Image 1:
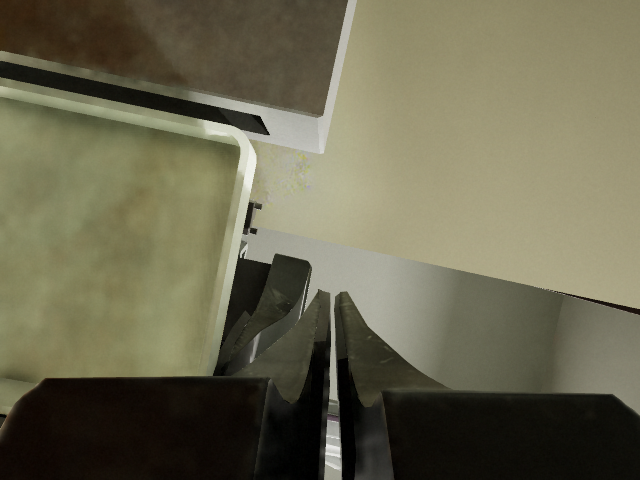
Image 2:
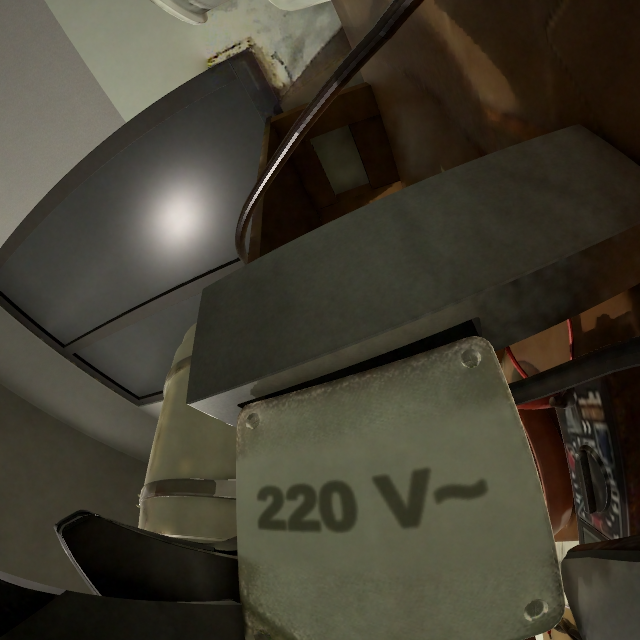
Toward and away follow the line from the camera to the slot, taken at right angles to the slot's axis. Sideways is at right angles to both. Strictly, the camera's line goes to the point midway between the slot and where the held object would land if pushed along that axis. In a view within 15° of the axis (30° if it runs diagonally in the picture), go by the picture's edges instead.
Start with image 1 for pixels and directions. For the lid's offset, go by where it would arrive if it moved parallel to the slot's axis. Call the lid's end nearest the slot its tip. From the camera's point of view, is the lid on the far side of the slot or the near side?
The far side

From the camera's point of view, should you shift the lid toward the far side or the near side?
The near side
